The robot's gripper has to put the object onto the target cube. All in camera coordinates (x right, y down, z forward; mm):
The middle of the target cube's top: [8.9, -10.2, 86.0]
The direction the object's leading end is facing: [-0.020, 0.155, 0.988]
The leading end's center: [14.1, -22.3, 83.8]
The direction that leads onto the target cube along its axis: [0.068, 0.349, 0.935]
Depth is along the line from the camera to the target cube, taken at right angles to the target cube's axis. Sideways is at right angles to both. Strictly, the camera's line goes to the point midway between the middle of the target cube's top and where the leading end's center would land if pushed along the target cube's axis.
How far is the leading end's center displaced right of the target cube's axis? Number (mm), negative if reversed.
+4.0

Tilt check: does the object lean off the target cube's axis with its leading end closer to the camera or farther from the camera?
farther

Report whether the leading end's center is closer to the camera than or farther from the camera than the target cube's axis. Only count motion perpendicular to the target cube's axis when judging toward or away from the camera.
farther

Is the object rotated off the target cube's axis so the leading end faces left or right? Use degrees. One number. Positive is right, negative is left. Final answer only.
-7
